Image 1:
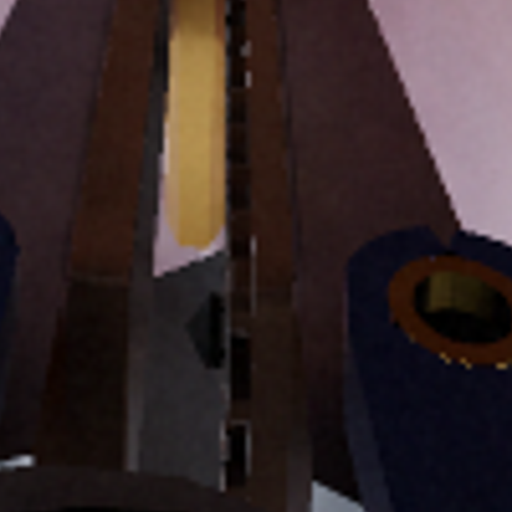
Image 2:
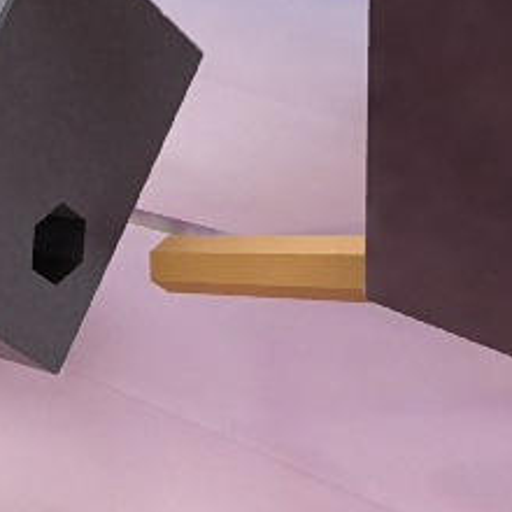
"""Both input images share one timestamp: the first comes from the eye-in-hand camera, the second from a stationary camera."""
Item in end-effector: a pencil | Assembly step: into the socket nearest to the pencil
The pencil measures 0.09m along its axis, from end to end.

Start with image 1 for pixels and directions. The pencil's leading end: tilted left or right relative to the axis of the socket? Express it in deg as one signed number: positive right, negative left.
0
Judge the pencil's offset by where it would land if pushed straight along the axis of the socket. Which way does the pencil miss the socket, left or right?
left
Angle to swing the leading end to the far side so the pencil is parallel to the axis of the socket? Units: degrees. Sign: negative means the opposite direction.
-9
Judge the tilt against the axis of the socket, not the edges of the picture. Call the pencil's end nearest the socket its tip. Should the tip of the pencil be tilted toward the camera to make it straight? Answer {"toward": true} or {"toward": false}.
{"toward": true}
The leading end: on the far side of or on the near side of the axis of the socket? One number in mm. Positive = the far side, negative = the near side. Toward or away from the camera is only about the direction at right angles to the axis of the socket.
4.0
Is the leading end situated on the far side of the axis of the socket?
Yes
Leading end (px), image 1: (194, 222)
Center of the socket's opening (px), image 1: (229, 331)
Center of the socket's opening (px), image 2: (59, 244)
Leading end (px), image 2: (168, 264)
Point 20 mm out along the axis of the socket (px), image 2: (197, 269)
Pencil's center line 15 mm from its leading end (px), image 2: (277, 267)
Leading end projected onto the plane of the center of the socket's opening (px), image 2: (92, 250)
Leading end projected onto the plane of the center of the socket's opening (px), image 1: (192, 293)
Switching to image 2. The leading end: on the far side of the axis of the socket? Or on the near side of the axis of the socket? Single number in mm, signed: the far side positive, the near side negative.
5.9
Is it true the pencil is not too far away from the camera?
No
